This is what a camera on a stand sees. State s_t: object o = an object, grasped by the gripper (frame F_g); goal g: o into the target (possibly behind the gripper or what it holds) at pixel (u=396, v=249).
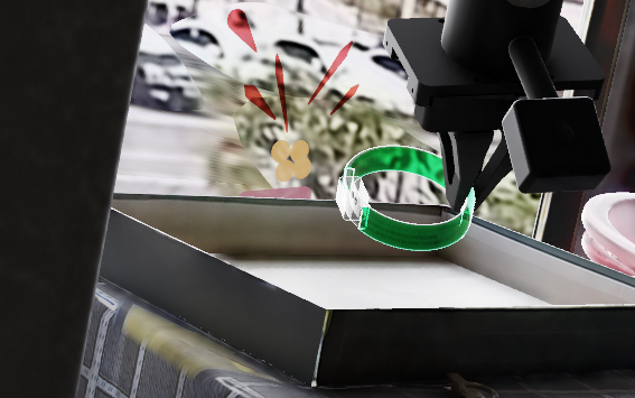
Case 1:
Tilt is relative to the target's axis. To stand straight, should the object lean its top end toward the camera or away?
away
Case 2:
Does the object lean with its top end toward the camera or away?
toward
